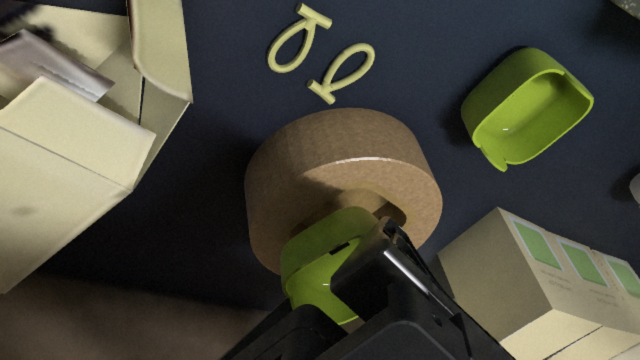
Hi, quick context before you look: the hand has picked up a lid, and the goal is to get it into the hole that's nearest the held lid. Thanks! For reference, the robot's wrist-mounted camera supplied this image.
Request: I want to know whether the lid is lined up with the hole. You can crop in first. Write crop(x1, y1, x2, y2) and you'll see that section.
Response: crop(120, 40, 430, 350)
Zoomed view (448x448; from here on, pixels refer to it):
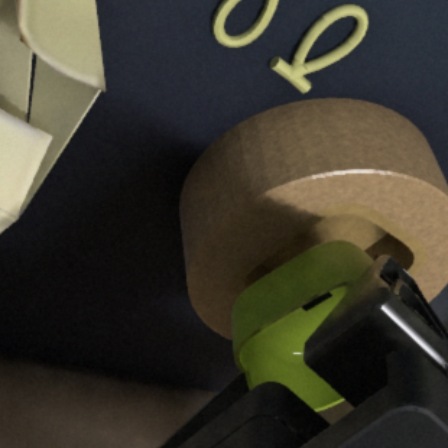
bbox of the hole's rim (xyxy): [244, 213, 413, 324]
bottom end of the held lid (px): (315,297)
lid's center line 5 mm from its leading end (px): (318,309)
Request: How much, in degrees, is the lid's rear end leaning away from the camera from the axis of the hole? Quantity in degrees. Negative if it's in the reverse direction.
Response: -10
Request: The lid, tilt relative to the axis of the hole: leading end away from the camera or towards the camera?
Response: away
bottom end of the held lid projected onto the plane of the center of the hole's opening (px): (307,263)
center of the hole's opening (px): (329,273)
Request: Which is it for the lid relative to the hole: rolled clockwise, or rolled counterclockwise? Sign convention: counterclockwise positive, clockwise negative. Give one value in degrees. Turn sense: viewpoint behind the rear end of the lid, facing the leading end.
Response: -10
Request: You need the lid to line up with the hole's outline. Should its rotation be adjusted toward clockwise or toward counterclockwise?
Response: It should be adjusted toward counterclockwise.
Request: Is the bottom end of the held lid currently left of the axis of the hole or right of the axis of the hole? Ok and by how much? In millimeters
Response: 6.0 mm left
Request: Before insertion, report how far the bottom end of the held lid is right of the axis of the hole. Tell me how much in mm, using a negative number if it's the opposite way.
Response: -6.0
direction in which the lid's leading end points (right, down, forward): [-0.16, -0.60, 0.79]
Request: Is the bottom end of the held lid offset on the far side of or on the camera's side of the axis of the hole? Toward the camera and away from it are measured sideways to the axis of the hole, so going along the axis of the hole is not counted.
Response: camera's side
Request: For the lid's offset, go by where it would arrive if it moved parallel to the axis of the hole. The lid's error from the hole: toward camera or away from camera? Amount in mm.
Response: Toward camera, 8.0 mm.
